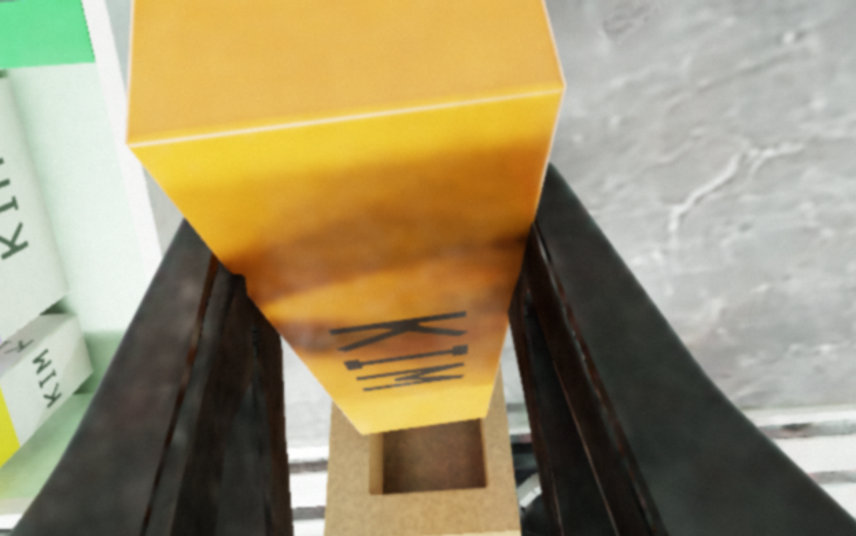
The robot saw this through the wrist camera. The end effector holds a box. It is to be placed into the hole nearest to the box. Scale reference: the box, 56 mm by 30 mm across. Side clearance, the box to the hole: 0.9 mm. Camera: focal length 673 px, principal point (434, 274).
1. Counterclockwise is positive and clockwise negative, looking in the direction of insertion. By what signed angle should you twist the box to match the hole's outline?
-4°
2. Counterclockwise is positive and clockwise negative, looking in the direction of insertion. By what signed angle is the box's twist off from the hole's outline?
+4°
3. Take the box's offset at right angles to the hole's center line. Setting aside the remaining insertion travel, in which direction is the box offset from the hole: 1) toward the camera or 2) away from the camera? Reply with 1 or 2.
2
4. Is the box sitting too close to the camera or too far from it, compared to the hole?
Too far
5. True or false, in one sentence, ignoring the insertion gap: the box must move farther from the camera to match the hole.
False, it must not move farther from the camera.
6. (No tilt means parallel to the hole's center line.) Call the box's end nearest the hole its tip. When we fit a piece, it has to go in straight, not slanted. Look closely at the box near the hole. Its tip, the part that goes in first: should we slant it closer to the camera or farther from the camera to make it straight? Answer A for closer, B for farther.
A
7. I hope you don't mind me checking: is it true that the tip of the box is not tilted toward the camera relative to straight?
Yes
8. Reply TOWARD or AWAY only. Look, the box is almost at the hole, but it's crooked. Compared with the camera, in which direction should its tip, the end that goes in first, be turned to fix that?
TOWARD
